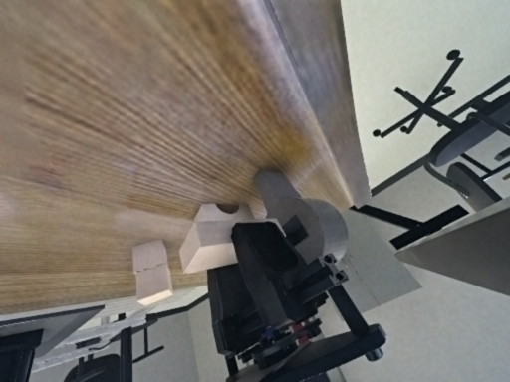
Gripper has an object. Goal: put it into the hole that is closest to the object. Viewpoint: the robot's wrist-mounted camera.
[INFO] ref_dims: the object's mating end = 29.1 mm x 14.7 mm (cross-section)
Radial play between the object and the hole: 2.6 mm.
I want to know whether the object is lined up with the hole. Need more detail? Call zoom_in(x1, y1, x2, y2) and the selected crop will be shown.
zoom_in(170, 140, 370, 340)
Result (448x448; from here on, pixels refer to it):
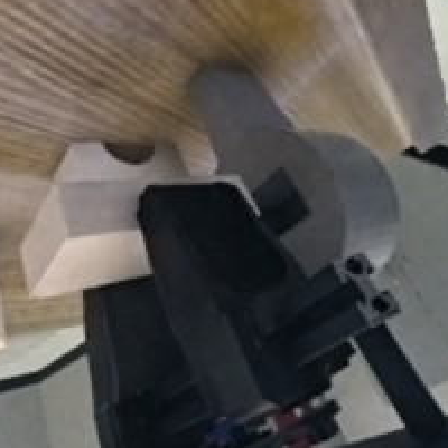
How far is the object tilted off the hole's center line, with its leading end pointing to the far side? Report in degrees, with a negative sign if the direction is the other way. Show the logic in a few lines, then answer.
If it were straight, the object would be seen about 47° from end-on
It's seen about 46° from end-on
Its tail end leans 47 - 46 = 1° to the near side, so its leading end points to the far side
=> 1
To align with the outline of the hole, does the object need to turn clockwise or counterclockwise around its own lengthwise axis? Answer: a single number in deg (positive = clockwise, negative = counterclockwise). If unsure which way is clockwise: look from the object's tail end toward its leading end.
3
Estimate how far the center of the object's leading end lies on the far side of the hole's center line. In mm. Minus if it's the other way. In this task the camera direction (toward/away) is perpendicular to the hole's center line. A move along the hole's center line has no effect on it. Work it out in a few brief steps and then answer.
Leading end at [224, 219], hole at [266, 213]
Gap along the axis ≈ 26.4 mm
Pushed straight in, it lands at [276, 212]
Its miss has a component of 10.4 px to the near side
Scale that way ≈ 2.08 px/mm
Offset = 10.4 / 2.08 = 5.0 mm
=> -5.0
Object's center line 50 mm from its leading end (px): [80, 238]
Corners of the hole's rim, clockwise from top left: [229, 213], [282, 164], [311, 213], [251, 259]
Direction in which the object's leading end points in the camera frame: [0.77, 0.06, 0.63]
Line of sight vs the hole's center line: 41°
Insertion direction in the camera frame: [0.77, 0.06, 0.63]
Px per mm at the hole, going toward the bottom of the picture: 2.7
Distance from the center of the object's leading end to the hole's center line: 5.0 mm
